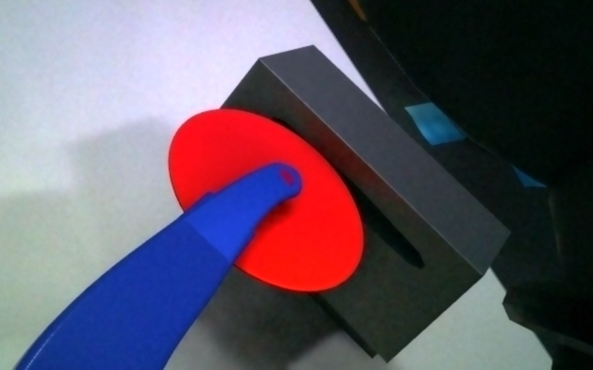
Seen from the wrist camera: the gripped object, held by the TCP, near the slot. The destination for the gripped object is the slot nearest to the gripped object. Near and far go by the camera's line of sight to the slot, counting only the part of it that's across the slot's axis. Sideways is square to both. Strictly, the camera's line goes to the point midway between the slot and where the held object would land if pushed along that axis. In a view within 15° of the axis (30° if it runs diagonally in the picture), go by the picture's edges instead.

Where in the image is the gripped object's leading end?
(305, 142)

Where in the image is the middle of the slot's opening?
(345, 191)

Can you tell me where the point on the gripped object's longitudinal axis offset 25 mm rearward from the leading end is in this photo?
(276, 184)

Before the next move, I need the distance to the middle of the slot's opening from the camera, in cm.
25.8 cm

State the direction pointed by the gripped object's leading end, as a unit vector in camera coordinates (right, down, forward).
[0.38, -0.47, 0.80]

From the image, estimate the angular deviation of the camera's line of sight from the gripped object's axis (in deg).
35

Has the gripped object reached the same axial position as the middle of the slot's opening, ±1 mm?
Yes

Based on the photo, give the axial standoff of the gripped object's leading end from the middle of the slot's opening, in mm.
1.0

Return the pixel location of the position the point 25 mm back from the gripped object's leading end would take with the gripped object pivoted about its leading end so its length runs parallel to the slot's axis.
(270, 159)

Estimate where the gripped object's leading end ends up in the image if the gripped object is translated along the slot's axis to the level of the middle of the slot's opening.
(306, 141)

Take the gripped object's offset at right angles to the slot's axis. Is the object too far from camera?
Yes

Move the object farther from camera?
No

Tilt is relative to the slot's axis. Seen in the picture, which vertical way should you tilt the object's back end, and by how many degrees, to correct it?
Up, 16°

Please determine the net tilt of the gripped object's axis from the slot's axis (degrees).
17
